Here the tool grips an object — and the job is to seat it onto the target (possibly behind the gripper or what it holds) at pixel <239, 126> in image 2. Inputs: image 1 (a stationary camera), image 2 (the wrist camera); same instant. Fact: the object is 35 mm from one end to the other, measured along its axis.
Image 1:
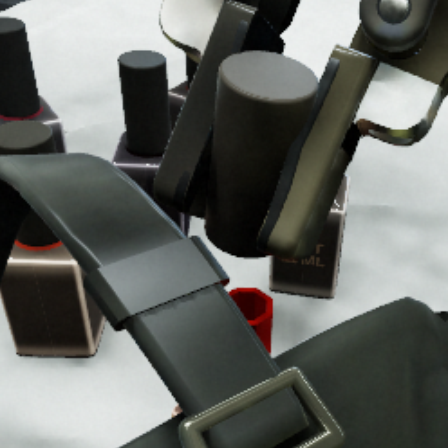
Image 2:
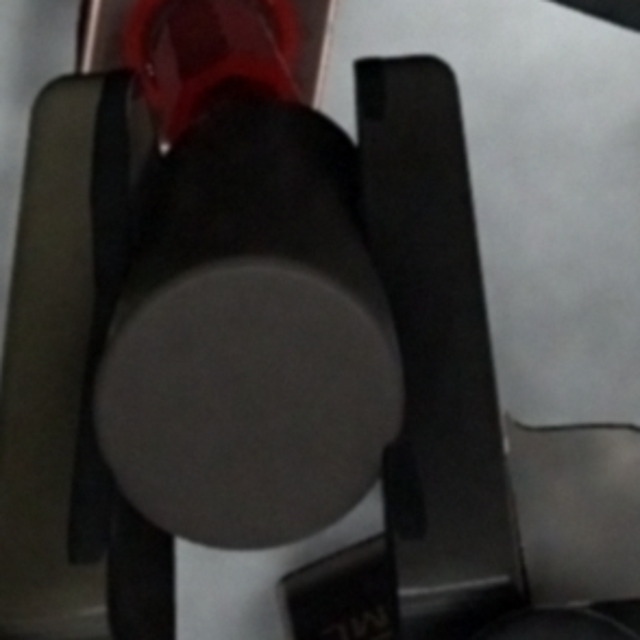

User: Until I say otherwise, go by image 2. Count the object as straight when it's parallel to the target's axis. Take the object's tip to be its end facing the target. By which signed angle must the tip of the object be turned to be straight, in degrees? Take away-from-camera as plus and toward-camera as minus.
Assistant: -3.3°
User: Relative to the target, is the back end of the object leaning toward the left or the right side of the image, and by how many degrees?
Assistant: Toward the left side, 6.5 degrees
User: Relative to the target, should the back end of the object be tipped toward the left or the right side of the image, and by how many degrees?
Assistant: Toward the right side, 6.5 degrees
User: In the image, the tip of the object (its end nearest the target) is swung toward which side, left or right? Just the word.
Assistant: right
